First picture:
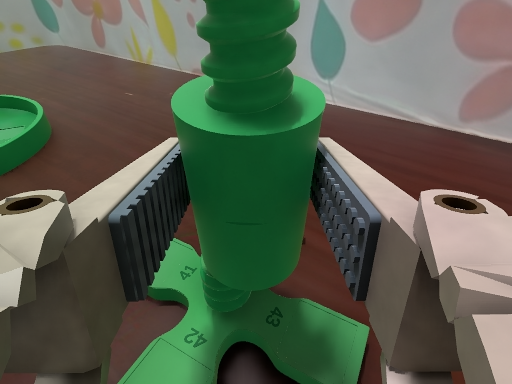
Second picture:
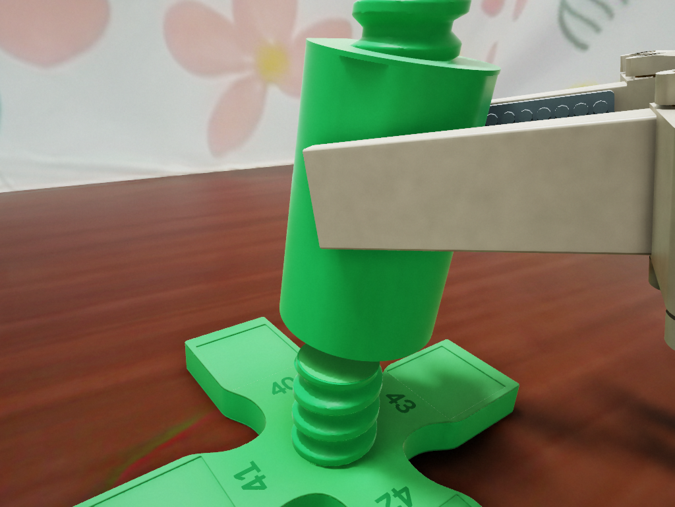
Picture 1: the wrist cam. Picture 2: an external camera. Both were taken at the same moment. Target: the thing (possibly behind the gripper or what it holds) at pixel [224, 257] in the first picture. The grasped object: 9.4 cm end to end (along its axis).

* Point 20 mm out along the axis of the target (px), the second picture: (343, 289)
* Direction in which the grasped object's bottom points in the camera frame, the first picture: [0.00, 0.74, 0.67]
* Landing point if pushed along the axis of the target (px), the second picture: (354, 334)
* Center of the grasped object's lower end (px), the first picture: (251, 245)
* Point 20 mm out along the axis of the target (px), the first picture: (221, 224)
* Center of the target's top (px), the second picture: (338, 357)
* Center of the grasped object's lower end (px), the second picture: (356, 312)
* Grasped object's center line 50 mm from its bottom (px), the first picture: (249, 147)
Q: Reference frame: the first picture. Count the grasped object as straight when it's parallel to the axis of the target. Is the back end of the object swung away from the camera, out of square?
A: No
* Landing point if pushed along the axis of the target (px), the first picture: (251, 257)
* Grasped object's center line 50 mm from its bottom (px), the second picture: (388, 130)
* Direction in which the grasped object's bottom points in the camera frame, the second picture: [-0.13, 0.89, 0.44]
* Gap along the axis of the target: 7.3 mm
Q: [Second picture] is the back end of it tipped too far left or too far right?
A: right
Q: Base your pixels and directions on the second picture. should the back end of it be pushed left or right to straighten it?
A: left
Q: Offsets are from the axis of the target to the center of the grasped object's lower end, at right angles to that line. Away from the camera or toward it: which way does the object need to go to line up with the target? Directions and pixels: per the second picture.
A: toward
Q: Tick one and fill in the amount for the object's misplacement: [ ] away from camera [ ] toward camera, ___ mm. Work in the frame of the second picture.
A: Away from camera, 11.4 mm
